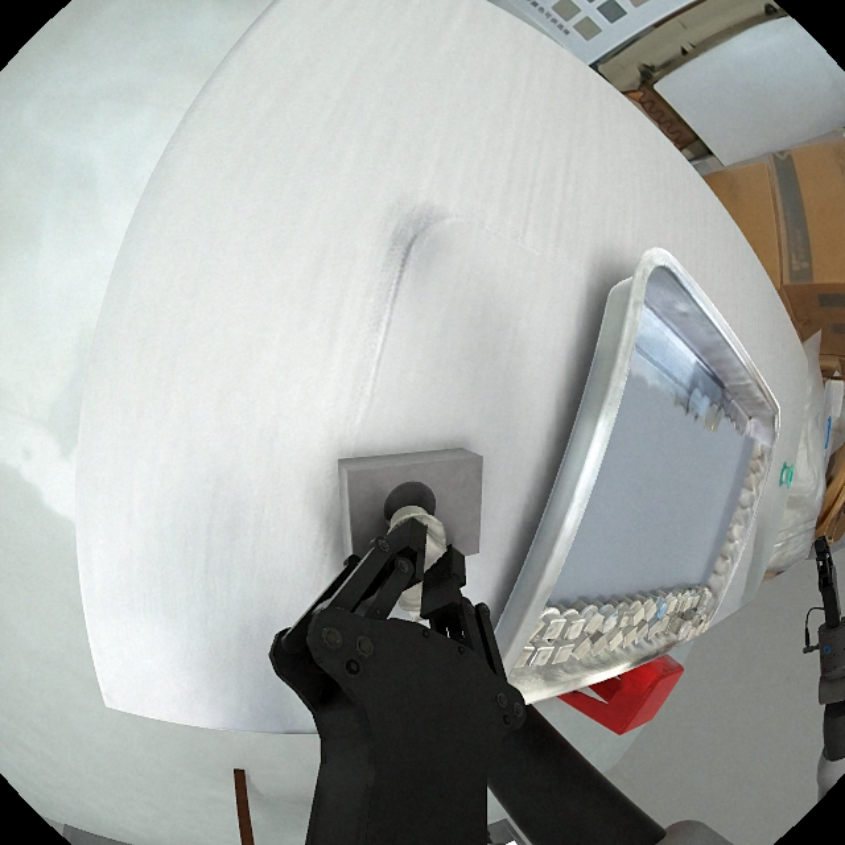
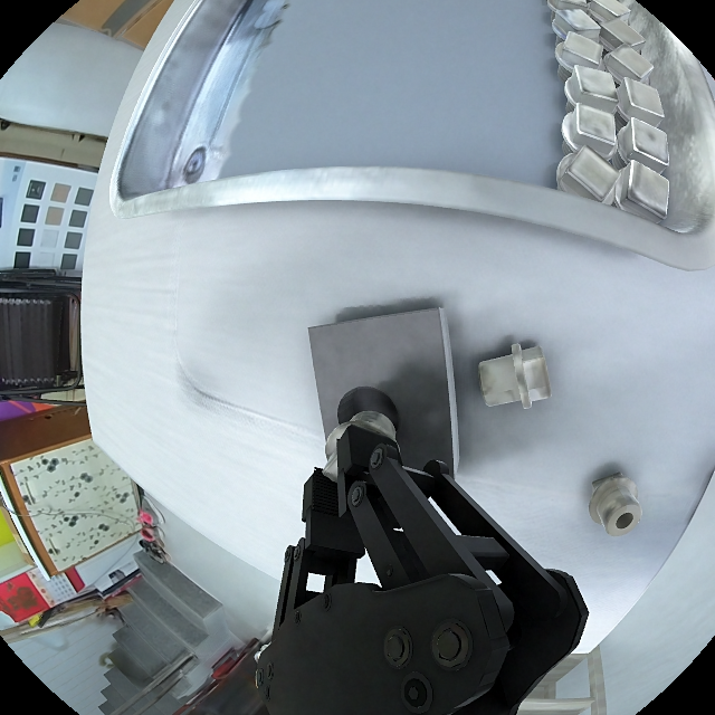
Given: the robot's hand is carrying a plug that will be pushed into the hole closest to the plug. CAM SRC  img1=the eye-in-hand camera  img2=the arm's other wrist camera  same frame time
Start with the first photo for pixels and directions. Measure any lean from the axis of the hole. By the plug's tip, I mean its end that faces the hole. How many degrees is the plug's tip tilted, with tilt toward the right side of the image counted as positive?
11°
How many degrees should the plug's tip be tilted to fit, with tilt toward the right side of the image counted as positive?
-11°
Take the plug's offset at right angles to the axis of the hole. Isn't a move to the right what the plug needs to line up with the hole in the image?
Yes
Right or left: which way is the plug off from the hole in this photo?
It's off to the left.
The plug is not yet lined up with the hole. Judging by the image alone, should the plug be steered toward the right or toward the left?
Toward the right
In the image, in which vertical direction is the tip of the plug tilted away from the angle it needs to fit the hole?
Up
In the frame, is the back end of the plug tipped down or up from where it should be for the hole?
down
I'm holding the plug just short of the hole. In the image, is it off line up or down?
down
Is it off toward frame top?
No
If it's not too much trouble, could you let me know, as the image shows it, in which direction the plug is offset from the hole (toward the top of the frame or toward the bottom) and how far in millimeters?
Toward the bottom of the frame, 4.6 mm
